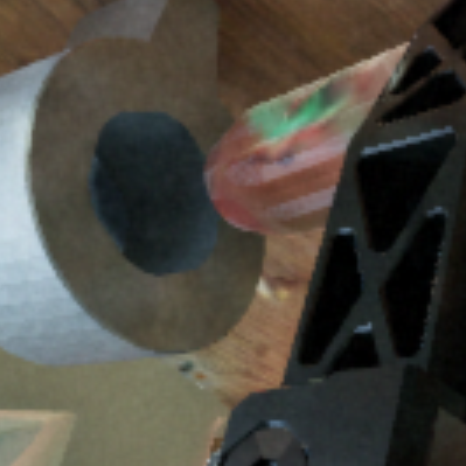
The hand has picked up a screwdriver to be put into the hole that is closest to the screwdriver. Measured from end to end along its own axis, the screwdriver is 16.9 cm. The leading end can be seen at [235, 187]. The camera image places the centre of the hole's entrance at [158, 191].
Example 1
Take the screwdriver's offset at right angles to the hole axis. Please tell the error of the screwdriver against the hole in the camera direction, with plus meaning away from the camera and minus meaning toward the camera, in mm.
+13.0 mm
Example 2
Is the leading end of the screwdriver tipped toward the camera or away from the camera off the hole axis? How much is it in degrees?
Toward, 2 deg
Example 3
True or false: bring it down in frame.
False
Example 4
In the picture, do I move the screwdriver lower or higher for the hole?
Move it higher in the picture.
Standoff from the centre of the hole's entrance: 4.2 mm
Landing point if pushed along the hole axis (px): [216, 192]
